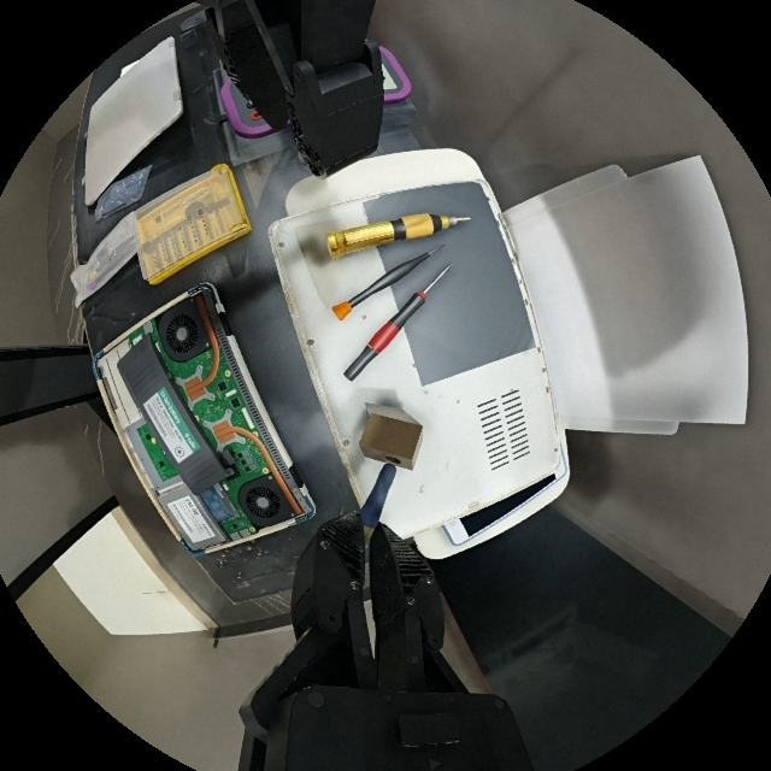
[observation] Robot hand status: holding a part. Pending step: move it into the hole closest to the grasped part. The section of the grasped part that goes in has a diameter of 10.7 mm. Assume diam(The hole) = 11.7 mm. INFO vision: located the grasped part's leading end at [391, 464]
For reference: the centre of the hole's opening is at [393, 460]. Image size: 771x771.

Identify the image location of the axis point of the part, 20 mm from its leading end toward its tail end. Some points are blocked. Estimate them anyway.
[380, 491]

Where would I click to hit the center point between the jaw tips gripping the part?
[365, 520]

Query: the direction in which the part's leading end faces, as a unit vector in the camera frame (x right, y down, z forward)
[0.39, -0.85, 0.36]

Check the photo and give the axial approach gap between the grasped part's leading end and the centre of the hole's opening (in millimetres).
6

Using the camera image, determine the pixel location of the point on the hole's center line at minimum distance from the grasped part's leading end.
[390, 467]

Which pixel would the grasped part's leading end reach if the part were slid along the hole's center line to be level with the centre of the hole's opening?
[394, 456]

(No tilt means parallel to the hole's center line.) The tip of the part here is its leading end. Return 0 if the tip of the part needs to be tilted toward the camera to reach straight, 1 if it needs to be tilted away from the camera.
1

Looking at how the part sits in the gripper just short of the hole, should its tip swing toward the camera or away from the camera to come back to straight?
Its tip should swing 9° away from the camera.

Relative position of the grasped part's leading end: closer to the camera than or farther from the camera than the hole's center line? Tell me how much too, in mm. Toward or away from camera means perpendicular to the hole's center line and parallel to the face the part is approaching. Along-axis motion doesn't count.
Can't tell exactly from this view: somewhere between 14 mm closer and 2 mm closer. I'd look again from closer, or from another side.
